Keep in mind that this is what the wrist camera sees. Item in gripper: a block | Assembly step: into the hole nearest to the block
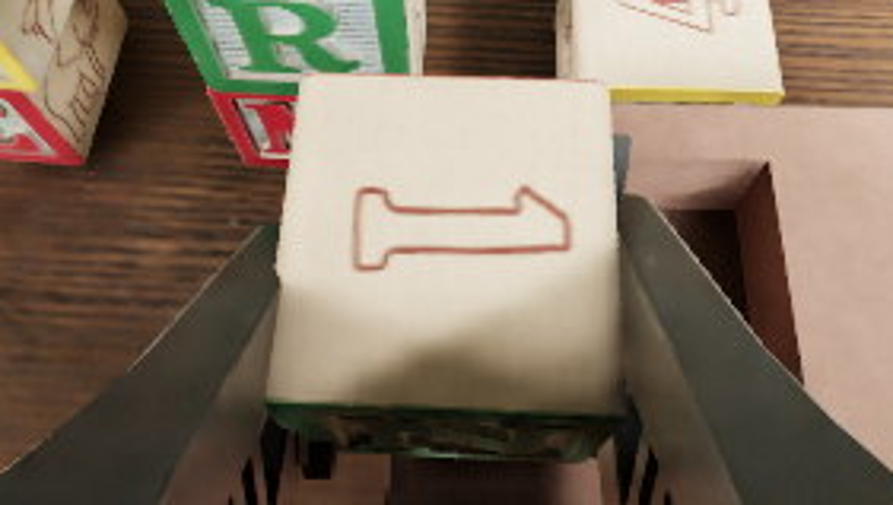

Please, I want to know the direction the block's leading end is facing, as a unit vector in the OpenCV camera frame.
[0.03, 0.50, 0.87]

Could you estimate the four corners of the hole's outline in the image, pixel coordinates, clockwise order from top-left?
(491, 154), (769, 160), (817, 467), (489, 455)

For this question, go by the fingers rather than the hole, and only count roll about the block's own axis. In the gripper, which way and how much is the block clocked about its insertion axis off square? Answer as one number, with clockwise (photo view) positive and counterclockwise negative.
3°

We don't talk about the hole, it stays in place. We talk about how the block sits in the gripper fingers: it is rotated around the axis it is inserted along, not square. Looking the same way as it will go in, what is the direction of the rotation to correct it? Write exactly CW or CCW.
CCW

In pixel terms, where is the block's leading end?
(450, 314)

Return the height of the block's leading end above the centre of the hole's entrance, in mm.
4.3 mm

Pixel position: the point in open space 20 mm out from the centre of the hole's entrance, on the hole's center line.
(672, 242)

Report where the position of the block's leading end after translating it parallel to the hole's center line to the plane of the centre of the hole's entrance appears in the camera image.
(451, 323)

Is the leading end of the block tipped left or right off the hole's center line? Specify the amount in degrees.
0°

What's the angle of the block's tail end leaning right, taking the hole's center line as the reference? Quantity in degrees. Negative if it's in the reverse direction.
0

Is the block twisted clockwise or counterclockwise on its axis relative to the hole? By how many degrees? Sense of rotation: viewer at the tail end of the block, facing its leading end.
Clockwise, 1°

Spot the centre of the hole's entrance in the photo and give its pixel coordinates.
(640, 297)

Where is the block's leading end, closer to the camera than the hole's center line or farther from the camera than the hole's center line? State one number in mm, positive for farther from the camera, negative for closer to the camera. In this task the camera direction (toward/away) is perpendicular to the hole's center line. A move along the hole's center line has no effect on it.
-10.0
